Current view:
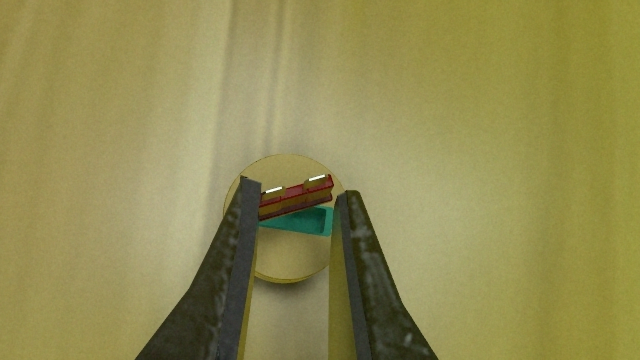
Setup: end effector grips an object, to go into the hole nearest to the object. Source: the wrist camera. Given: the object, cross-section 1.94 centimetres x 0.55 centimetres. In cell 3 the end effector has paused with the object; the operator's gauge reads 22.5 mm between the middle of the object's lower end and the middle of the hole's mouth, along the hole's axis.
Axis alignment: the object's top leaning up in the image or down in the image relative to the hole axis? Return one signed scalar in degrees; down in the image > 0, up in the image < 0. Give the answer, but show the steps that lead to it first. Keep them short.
Bottom at [290, 201]
10 mm back along its center line: [292, 193]
If it were straight, that would be at [293, 194]
The difference has a component of 1.4 px up in the image
At about 4.46 px/mm, that's 1.4 / 4.46 = 0.3 mm
Its top leans asin(0.3 / 10) = 2° that way, so its bottom points down in the image
Answer: -2

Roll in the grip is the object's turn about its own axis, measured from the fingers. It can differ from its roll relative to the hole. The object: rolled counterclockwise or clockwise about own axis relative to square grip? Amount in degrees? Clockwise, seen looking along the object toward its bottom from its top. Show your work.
Across its bottom, its midline runs from [250, 213] to [329, 190]
Square in the fingers, that would run from [249, 198] to [331, 205]
So it's rolled about 21° counterclockwise
Answer: counterclockwise, 21°

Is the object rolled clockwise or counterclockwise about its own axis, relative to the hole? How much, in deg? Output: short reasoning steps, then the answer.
Across its bottom, its midline runs from [250, 213] to [329, 190]
Matched to the hole, that would run from [249, 195] to [330, 208]
So it's rolled about 25° counterclockwise
Answer: counterclockwise, 25°

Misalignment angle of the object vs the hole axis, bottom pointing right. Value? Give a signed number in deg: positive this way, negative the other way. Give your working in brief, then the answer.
Bottom at [290, 201]
10 mm back along its center line: [292, 193]
If it were straight, that would be at [293, 194]
The difference has a component of 0.2 px left
At about 4.52 px/mm, that's 0.2 / 4.52 = 0.0 mm
Its top leans asin(0.0 / 10) = 0° that way
Answer: 0

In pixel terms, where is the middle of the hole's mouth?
[287, 215]

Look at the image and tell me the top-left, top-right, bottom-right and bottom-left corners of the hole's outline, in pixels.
[251, 197], [326, 208], [323, 233], [247, 222]

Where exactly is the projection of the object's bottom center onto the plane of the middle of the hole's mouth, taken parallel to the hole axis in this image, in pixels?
[285, 215]
